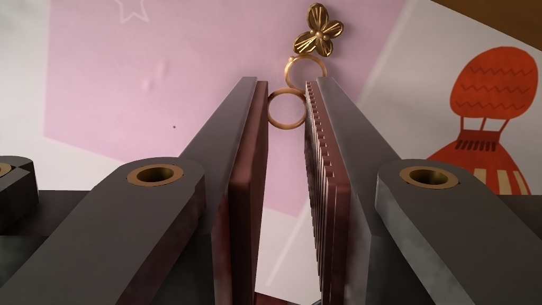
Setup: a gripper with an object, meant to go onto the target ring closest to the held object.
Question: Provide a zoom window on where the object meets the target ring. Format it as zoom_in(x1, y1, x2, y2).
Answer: zoom_in(210, 20, 350, 160)
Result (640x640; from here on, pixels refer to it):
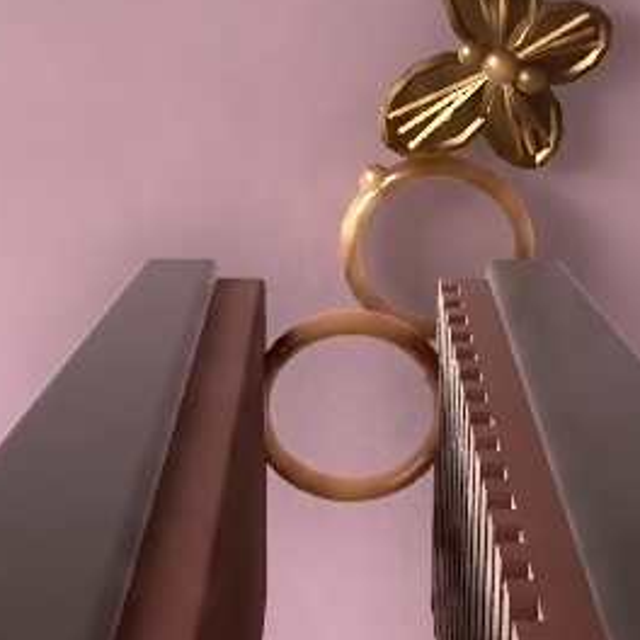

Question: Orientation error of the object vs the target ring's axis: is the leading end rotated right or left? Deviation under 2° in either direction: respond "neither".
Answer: left

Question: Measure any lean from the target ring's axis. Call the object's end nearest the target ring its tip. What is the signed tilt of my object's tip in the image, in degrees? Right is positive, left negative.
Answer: -3°

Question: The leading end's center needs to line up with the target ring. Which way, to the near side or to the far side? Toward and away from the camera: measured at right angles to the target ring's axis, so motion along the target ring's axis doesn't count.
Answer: near side

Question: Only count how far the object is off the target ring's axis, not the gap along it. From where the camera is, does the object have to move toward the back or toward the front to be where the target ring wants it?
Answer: front

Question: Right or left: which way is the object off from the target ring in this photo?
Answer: It's off to the left.

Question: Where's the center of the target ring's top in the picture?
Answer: x=431, y=252

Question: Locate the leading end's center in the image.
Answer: x=356, y=397

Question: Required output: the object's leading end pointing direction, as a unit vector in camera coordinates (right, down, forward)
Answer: [0.02, -0.52, 0.85]

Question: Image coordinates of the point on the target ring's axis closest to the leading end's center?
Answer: x=427, y=324

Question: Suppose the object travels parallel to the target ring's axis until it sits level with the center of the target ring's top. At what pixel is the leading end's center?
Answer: x=365, y=322
